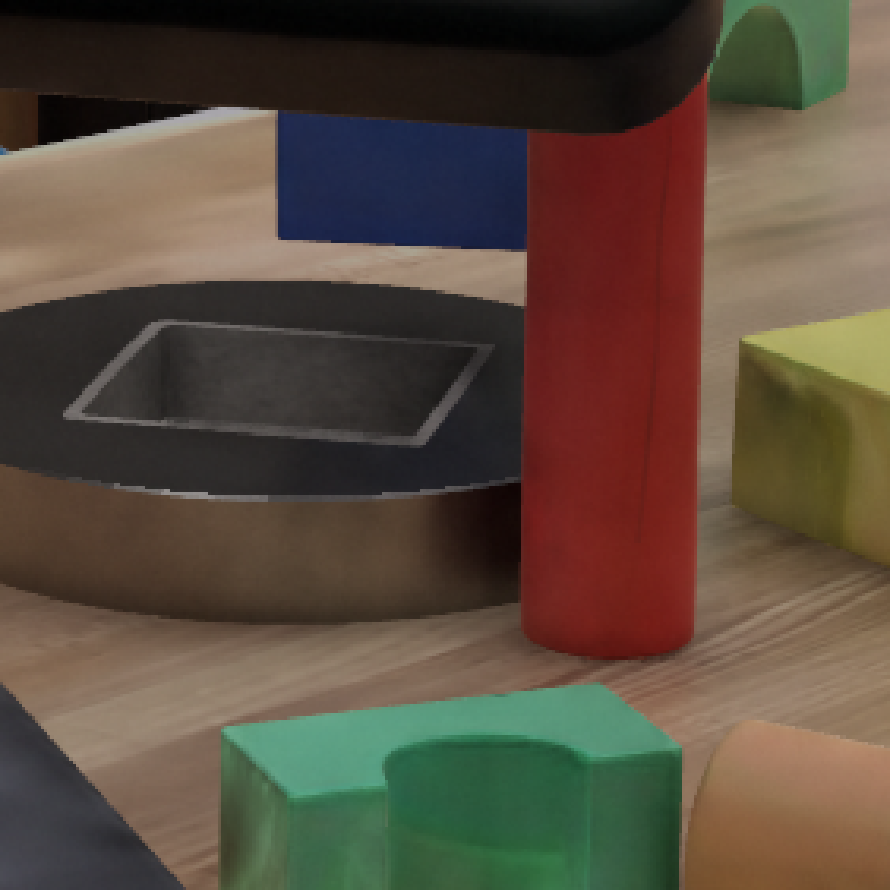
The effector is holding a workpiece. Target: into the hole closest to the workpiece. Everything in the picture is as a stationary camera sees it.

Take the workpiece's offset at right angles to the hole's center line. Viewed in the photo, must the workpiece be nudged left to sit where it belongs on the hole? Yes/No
Yes
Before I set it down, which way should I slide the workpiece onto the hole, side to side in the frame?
Left
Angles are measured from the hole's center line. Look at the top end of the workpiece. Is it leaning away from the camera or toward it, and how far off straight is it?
Away from the camera, 3 degrees
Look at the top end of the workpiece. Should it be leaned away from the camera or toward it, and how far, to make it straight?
Toward the camera, 3 degrees
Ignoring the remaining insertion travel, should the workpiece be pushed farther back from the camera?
No.
